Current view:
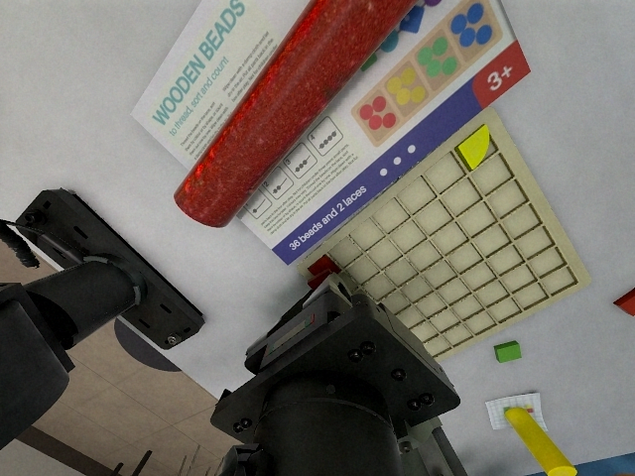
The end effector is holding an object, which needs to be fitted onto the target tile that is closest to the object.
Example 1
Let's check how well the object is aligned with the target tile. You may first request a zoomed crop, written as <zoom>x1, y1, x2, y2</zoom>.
<zoom>280, 220, 380, 320</zoom>
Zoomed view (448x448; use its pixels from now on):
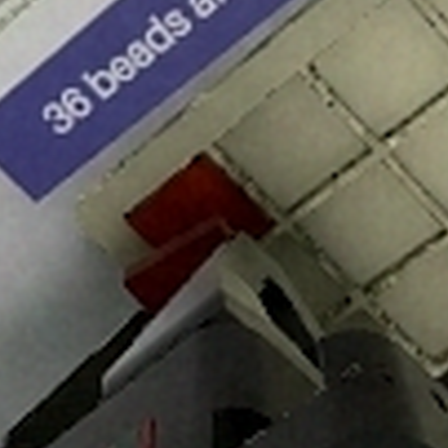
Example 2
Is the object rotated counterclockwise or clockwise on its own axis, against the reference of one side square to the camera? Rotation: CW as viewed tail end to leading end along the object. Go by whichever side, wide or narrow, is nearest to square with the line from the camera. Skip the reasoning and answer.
counterclockwise
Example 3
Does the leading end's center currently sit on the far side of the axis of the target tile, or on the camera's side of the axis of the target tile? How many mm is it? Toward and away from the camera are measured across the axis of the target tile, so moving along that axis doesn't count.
far side, 4.0 mm
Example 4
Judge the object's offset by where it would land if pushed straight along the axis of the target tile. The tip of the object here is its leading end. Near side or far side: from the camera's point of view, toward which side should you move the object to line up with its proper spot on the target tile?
Near side
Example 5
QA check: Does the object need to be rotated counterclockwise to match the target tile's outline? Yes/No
Yes
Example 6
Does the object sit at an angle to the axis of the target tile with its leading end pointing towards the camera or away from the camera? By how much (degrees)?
towards, 1.6°
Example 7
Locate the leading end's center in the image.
(203, 281)
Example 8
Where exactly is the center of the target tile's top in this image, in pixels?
(199, 225)
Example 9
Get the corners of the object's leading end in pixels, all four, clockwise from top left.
(123, 268), (218, 211), (283, 294), (189, 347)
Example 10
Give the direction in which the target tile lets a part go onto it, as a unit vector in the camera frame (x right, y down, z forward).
[0.04, -0.33, 0.94]
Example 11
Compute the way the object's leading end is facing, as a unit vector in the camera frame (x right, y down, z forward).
[0.04, -0.36, 0.93]
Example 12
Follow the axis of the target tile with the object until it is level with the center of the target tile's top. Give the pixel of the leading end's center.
(203, 240)
